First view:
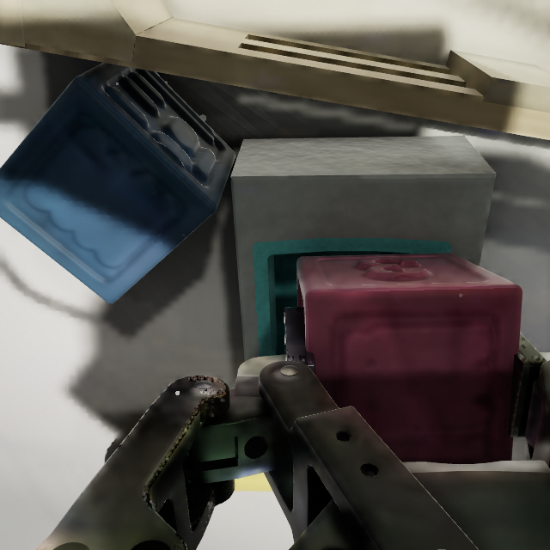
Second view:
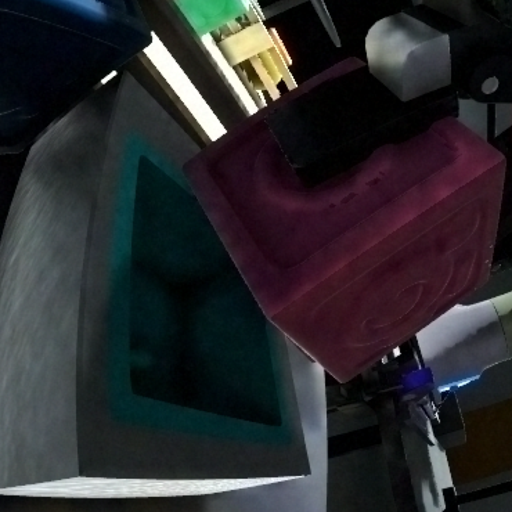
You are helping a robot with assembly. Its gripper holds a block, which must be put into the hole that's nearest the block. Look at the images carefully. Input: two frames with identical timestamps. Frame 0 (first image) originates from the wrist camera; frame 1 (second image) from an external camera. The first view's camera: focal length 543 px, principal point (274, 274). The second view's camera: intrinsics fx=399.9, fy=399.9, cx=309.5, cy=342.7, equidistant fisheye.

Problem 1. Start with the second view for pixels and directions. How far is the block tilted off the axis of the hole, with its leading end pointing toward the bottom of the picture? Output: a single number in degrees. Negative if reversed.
14
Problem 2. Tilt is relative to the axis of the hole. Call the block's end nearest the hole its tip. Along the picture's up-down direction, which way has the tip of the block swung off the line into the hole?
Downward
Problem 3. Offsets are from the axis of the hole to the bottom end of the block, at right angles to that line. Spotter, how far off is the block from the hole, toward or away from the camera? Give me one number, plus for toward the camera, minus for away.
-9.2 mm
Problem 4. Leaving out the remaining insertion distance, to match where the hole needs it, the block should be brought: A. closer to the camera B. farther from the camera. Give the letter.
A
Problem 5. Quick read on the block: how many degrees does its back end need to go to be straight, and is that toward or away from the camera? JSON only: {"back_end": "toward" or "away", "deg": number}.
{"back_end": "toward", "deg": 14}
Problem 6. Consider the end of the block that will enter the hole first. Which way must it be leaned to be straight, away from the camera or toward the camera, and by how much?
Away from the camera, 14°
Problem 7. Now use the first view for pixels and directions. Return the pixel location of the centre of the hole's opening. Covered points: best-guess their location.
(347, 321)
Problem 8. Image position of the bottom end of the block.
(374, 329)
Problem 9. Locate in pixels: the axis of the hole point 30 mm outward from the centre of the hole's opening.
(353, 376)
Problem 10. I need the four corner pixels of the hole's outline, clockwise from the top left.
(267, 251), (436, 250), (418, 383), (272, 381)
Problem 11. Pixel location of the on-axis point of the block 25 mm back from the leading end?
(389, 353)
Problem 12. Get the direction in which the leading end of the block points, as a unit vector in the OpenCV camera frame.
[0.00, -0.19, 0.98]
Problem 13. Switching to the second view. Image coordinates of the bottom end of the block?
(263, 281)
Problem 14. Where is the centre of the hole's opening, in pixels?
(213, 298)
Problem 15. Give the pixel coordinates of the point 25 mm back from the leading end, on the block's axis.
(343, 225)
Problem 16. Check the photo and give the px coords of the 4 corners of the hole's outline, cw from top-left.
(140, 148), (254, 254), (283, 428), (130, 393)
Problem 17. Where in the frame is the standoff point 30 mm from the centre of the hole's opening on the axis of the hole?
(326, 252)
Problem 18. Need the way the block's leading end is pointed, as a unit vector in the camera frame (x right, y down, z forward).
[-0.82, 0.57, 0.09]
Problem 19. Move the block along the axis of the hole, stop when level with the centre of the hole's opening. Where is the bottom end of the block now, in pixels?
(229, 295)
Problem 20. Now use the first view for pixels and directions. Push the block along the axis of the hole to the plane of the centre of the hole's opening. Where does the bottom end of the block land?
(371, 312)
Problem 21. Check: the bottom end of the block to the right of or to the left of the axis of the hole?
right
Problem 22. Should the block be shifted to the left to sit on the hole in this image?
Yes
